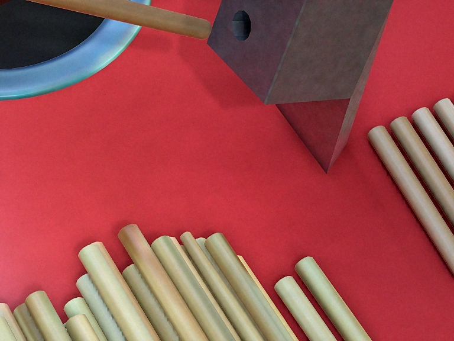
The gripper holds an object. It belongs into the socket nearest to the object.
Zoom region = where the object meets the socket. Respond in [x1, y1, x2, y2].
[120, 0, 280, 160]
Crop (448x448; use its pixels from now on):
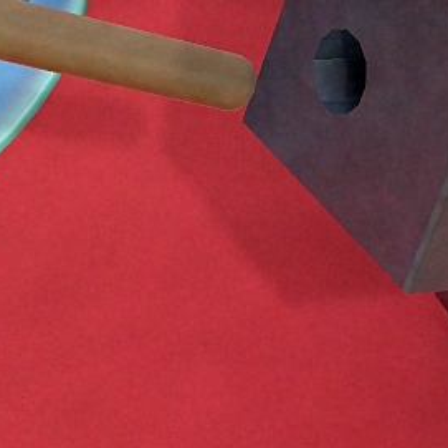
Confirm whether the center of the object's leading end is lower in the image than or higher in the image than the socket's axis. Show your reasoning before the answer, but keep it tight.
Leading end at (234, 83), socket at (339, 72)
Gap along the axis ≈ 8.7 mm
Pushed straight in, it lands at (293, 81)
Its miss has a component of 8.6 px toward the bottom of the picture
Scale that way ≈ 8.6 px/mm
Offset = 8.6 / 8.6 = 1.0 mm
=> Lower
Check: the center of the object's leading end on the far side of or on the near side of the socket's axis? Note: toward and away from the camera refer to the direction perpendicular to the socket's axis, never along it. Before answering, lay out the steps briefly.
Leading end at (234, 83), socket at (339, 72)
Gap along the axis ≈ 8.7 mm
Pushed straight in, it lands at (293, 81)
Its miss has a component of 46.4 px to the far side
Scale that way ≈ 5.23 px/mm
Offset = 46.4 / 5.23 = 8.9 mm
=> Far side
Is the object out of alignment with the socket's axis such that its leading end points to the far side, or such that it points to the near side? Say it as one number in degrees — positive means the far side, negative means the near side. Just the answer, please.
19
